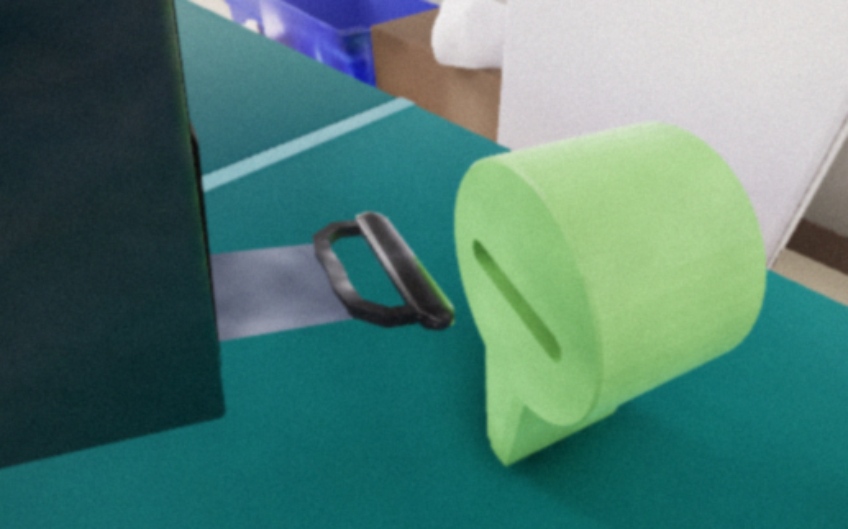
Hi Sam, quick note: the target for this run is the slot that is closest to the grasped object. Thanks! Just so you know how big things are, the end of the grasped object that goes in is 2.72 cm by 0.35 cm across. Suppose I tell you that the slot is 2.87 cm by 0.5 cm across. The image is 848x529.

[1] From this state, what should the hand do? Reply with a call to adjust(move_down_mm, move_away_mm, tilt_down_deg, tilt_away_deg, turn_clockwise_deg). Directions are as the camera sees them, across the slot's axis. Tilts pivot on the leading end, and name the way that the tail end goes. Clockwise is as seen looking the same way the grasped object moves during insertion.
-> adjust(9.3, 8.0, 6, 7, 4)
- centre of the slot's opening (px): (512, 295)
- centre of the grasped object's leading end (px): (415, 261)
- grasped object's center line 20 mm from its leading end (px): (261, 287)
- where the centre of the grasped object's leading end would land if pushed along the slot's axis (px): (514, 232)
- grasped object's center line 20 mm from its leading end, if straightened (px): (265, 306)
